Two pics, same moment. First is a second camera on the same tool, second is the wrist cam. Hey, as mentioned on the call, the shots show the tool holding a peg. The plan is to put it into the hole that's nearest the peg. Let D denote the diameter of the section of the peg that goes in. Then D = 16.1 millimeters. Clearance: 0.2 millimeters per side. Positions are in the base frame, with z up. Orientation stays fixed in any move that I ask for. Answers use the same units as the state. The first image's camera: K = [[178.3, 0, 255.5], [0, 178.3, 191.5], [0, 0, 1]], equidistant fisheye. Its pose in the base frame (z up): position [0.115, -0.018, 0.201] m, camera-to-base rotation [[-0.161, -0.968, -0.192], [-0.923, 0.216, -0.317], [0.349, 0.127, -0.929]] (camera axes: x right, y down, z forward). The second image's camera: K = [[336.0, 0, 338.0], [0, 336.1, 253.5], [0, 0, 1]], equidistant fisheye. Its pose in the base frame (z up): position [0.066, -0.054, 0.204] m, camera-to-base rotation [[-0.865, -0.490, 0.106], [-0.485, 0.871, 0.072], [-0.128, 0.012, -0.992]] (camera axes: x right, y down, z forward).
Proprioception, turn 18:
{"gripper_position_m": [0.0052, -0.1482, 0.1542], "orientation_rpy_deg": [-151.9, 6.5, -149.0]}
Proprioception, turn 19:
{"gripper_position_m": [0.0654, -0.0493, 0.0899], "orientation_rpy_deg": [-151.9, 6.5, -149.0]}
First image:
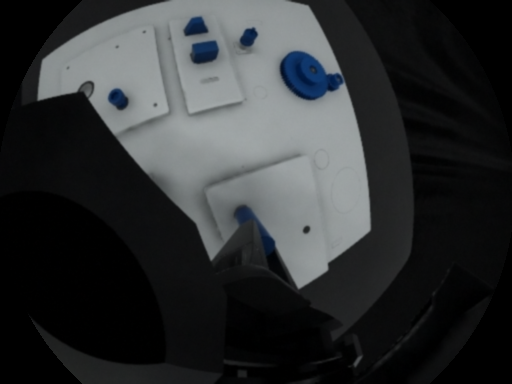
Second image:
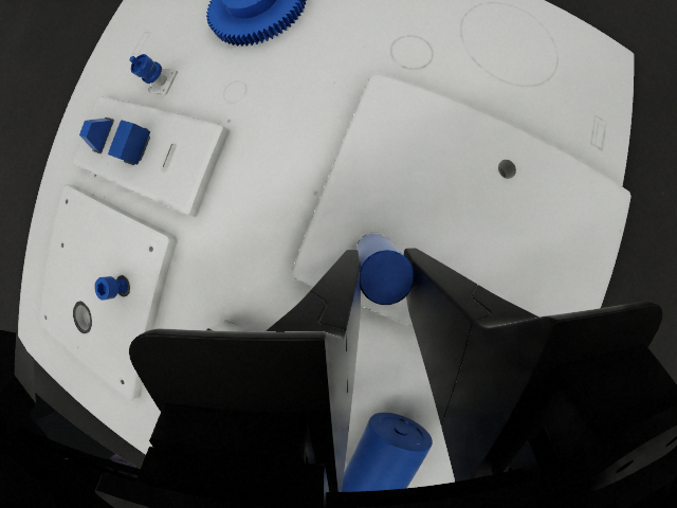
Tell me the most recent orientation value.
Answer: [-151.9, 6.5, -149.0]
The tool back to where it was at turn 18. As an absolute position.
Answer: [0.0052, -0.1482, 0.1542]
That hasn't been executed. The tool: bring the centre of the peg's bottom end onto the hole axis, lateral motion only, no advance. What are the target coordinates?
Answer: [0.0653, -0.0496, 0.0899]
